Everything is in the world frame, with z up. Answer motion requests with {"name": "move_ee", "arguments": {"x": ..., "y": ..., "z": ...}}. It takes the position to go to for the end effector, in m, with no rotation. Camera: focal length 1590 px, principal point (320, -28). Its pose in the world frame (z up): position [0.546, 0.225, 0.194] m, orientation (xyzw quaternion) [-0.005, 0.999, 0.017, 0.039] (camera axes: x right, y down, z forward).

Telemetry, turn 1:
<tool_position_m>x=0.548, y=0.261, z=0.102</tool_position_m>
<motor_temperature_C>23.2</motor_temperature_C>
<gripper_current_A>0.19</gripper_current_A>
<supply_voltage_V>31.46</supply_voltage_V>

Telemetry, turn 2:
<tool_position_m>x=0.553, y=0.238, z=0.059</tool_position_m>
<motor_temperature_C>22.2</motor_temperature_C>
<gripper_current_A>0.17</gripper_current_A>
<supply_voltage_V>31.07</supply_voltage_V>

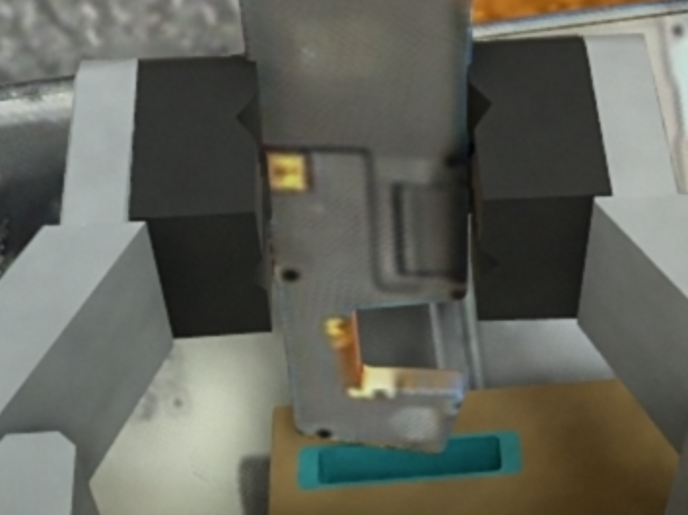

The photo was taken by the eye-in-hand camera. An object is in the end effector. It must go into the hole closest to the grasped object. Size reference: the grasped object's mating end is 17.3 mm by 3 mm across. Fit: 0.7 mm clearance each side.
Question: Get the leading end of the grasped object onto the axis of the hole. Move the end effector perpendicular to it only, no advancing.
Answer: {"name": "move_ee", "arguments": {"x": 0.550, "y": 0.238, "z": 0.059}}
